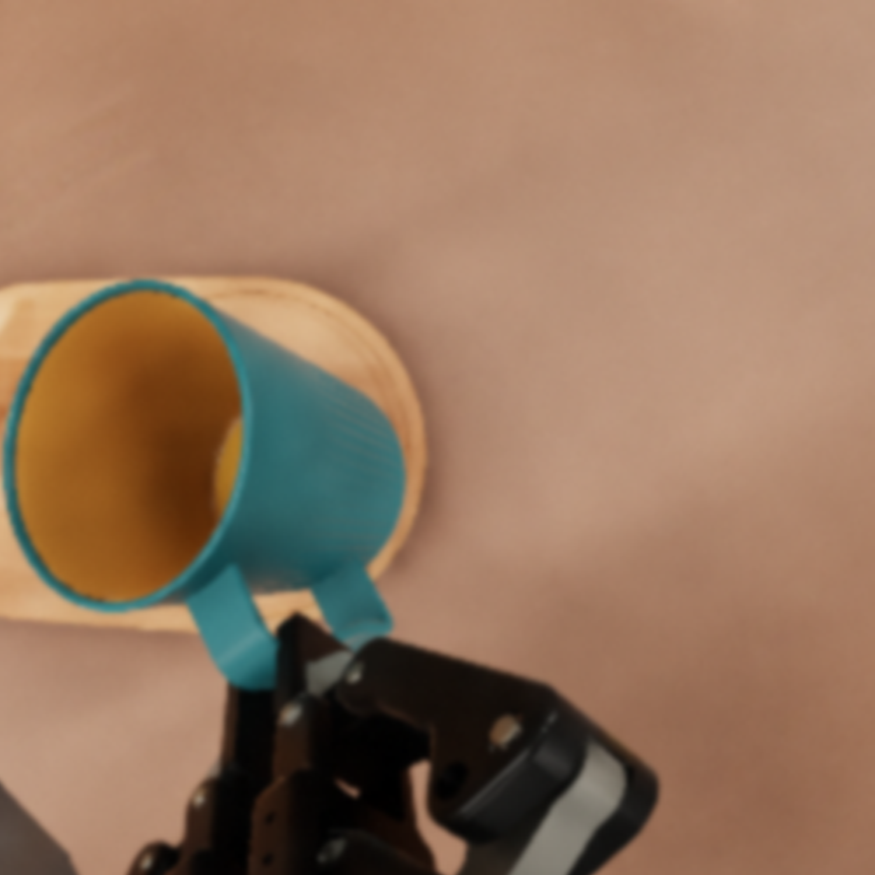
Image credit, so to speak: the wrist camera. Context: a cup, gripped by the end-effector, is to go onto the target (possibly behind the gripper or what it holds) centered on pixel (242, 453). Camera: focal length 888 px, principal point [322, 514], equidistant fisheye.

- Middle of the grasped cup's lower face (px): [312, 484]
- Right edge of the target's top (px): [410, 452]
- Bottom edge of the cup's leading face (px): [309, 588]
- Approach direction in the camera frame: [0.10, 0.00, 1.00]
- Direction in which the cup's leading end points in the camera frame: [0.49, 0.07, 0.87]
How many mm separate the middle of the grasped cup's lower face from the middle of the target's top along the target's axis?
Unclear from nearly end-on: roughly 21 to 55 mm. A side view would settle it.
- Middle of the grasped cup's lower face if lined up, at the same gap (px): [228, 447]
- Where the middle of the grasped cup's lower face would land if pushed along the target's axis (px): [320, 487]
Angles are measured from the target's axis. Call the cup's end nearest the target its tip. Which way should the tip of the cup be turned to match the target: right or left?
Left
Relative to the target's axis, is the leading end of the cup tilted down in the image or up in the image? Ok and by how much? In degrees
Down, 4.1°
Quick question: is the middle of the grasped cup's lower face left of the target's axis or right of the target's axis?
Right
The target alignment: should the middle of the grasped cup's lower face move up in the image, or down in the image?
Up
